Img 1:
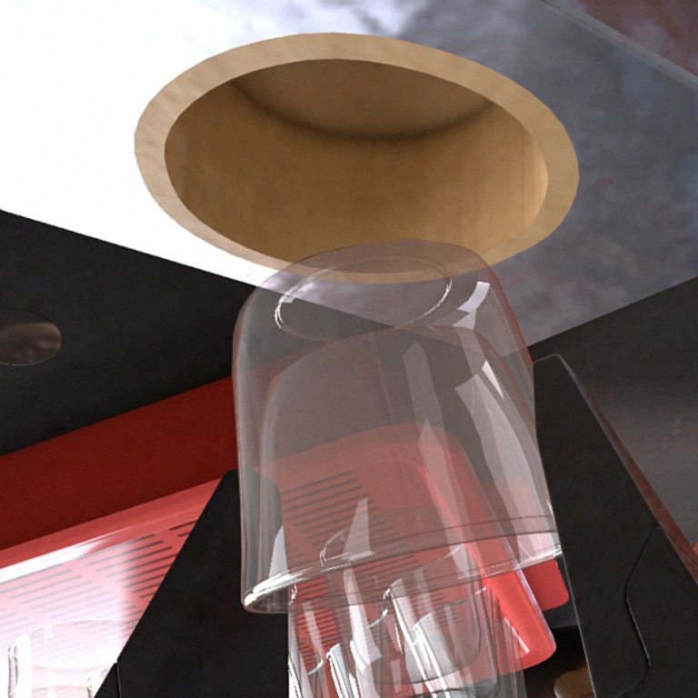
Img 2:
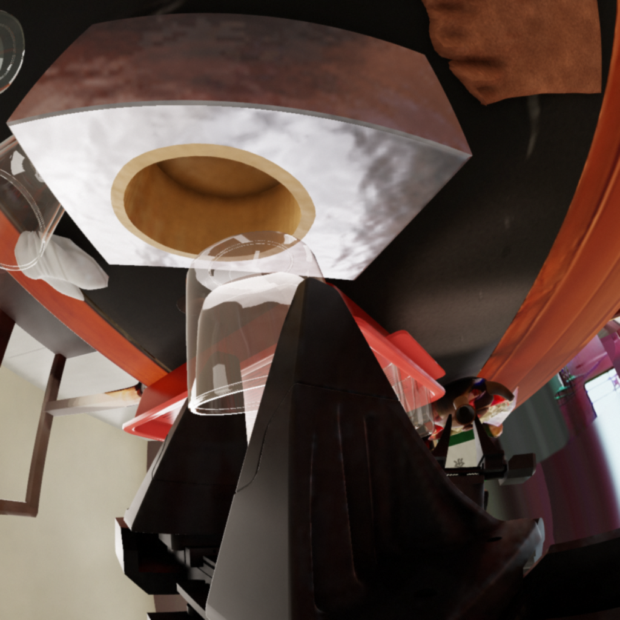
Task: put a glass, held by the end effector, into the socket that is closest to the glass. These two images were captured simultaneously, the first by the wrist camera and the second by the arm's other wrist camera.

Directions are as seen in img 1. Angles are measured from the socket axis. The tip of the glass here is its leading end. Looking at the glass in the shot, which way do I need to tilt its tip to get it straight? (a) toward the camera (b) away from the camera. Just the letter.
a
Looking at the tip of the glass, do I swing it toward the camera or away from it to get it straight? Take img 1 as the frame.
Toward
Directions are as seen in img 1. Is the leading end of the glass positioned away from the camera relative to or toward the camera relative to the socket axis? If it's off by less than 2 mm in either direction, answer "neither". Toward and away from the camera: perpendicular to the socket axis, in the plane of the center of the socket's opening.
away
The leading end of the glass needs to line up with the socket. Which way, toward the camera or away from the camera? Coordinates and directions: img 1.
toward
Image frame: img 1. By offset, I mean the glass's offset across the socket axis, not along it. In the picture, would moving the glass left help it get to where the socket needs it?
Yes
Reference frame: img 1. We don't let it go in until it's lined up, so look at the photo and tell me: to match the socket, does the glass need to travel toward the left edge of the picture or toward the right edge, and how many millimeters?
Toward the left edge, 3.2 mm
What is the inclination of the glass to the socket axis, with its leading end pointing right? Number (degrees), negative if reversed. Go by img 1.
-14
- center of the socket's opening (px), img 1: (354, 189)
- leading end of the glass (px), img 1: (366, 297)
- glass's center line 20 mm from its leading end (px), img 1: (387, 406)
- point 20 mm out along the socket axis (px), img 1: (344, 314)
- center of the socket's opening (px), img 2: (210, 218)
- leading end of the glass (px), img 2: (252, 265)
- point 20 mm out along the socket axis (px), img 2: (201, 278)
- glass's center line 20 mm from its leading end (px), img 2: (261, 316)
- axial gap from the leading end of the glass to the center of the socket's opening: 5.9 mm
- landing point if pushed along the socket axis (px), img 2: (253, 250)
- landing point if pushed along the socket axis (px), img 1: (368, 267)
